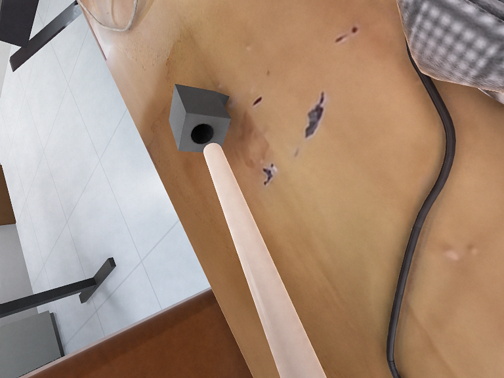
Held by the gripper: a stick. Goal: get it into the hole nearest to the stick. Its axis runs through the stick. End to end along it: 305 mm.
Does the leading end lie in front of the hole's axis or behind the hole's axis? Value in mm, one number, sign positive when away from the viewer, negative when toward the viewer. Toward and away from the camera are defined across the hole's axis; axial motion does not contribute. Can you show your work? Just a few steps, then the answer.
Leading end at (212, 151), hole at (202, 134)
Gap along the axis ≈ 15.6 mm
Pushed straight in, it lands at (205, 136)
Its miss has a component of 3.0 px away from the viewer
Scale that way ≈ 1.35 px/mm
Offset = 3.0 / 1.35 = 2.2 mm
Final answer: +2.2
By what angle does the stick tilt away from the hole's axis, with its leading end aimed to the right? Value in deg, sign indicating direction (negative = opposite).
0
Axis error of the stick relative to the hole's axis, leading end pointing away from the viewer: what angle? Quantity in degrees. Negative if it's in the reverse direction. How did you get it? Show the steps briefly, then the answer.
If it were straight, the stick would be seen about 40° from end-on
It's seen about 30° from end-on
Its back end leans 40 - 30 = 10° toward the viewer, so its leading end points away from the viewer
Final answer: +10
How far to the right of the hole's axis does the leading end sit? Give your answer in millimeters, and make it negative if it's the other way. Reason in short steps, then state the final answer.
Leading end at (212, 151), hole at (202, 134)
Gap along the axis ≈ 15.6 mm
Pushed straight in, it lands at (205, 136)
Its miss has a component of 2.6 px to the right
Scale that way ≈ 1.64 px/mm
Offset = 2.6 / 1.64 = 1.6 mm
Final answer: +1.6
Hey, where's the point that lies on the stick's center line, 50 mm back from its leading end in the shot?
(236, 205)
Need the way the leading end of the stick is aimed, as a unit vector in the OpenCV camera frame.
[-0.32, -0.58, 0.75]
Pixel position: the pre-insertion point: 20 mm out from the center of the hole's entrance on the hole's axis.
(210, 154)
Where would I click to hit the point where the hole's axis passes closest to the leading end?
(208, 149)
